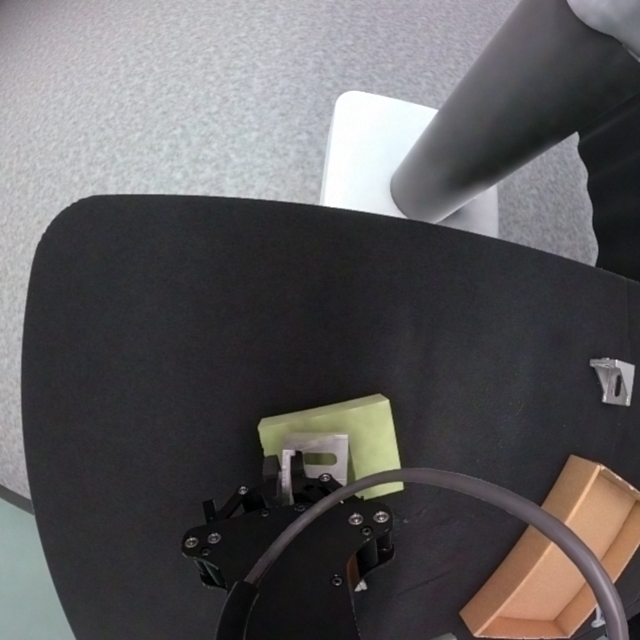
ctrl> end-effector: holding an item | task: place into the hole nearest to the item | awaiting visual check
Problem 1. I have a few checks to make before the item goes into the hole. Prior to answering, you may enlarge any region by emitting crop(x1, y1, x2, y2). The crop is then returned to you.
crop(220, 380, 380, 540)
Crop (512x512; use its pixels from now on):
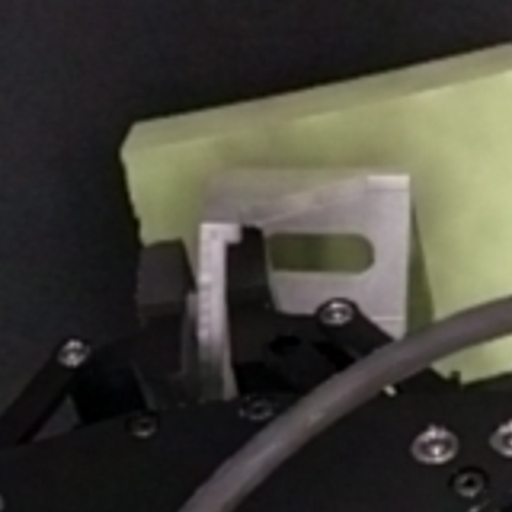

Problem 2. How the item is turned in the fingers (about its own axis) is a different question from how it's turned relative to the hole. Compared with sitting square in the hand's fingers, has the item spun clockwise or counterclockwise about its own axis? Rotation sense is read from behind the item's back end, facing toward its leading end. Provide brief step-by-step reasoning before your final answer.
Across its leading end, its midline runs from (214, 243) to (394, 245)
Square in the fingers, that would run from (216, 260) to (392, 228)
So it's rolled about 12° clockwise
Final answer: clockwise

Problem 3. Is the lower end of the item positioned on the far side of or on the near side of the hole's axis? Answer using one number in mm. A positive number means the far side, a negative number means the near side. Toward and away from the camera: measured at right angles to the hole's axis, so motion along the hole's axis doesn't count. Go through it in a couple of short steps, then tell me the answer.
Leading end at (304, 245), hole at (320, 278)
Gap along the axis ≈ 2.5 mm
Pushed straight in, it lands at (304, 240)
Its miss has a component of 39.4 px to the near side
Scale that way ≈ 4.46 px/mm
Offset = 39.4 / 4.46 = 8.8 mm
Final answer: -8.8

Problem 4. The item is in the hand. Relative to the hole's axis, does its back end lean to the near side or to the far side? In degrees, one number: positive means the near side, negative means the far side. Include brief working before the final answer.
If it were straight, the item would be seen about 20° from end-on
It's seen about 19° from end-on
Its back end leans 20 - 19 = 1° to the near side, so its leading end points to the far side
Final answer: 1

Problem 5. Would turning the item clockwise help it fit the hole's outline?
No.

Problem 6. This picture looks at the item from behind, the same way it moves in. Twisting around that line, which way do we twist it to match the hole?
Counterclockwise.
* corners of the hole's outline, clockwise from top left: (197, 218), (407, 175), (439, 331), (237, 373)
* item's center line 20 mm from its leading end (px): (309, 279)
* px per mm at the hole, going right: 4.9
